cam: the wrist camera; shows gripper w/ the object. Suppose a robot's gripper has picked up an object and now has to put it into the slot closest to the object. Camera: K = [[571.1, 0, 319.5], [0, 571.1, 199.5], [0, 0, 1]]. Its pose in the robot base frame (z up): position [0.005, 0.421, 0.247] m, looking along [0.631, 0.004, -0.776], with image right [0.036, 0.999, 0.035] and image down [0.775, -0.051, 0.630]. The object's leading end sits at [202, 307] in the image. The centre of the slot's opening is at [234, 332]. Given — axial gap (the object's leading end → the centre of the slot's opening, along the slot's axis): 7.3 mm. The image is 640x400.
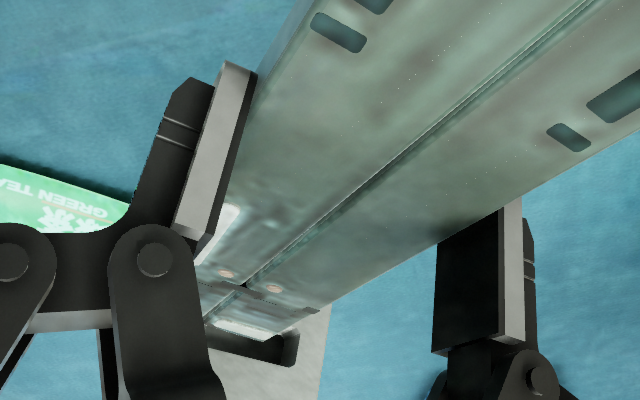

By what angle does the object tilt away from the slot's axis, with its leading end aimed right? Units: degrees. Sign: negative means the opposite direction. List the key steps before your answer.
Leading end at [202, 307]
50 mm back along its center line: [243, 271]
If it were straight, that would be at [236, 277]
The difference has a component of 6.8 px right
At about 2.89 px/mm, that's 6.8 / 2.89 = 2.4 mm
Its back end leans asin(2.4 / 50) = 3° that way, so its leading end points left
Final answer: -3
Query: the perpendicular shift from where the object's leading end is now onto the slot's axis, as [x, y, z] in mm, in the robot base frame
[9.9, 14.3, 4.5]
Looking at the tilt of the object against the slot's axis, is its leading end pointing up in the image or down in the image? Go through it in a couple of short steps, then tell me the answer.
Leading end at [202, 307]
50 mm back along its center line: [243, 271]
If it were straight, that would be at [236, 277]
The difference has a component of 6.7 px up in the image
At about 2.89 px/mm, that's 6.7 / 2.89 = 2.3 mm
Its back end leans asin(2.3 / 50) = 3° that way, so its leading end points down in the image
Final answer: Down
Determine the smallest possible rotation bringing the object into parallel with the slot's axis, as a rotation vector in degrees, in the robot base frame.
[2, 2, 2]
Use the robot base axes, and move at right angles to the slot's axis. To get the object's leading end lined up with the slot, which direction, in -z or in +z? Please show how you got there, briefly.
Move right ≈ 16.2 mm, along [0.39, 0.91, -0.15]
Move down in the image ≈ 7.9 mm, along [0.47, -0.05, 0.88]
z: 16.2 × -0.15 + 7.9 × 0.88 = 4.5 mm
Final answer: +z
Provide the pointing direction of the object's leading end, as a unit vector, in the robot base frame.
[0.80, -0.46, -0.39]
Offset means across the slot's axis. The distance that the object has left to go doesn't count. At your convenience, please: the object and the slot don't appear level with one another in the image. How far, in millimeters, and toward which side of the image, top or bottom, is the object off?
Toward the top, 7.9 mm
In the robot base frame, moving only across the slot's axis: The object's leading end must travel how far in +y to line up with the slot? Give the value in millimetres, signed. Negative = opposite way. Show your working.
Move right ≈ 16.2 mm, along [0.39, 0.91, -0.15]
Move down in the image ≈ 7.9 mm, along [0.47, -0.05, 0.88]
y: 16.2 × 0.91 + 7.9 × -0.05 = 14.3 mm
Final answer: 14.3
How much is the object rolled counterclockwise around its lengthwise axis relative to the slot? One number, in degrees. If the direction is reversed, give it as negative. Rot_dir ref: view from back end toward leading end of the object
-1
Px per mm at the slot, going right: 2.3
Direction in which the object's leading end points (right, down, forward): [-0.44, 0.39, 0.81]
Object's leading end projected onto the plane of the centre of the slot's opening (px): [198, 310]
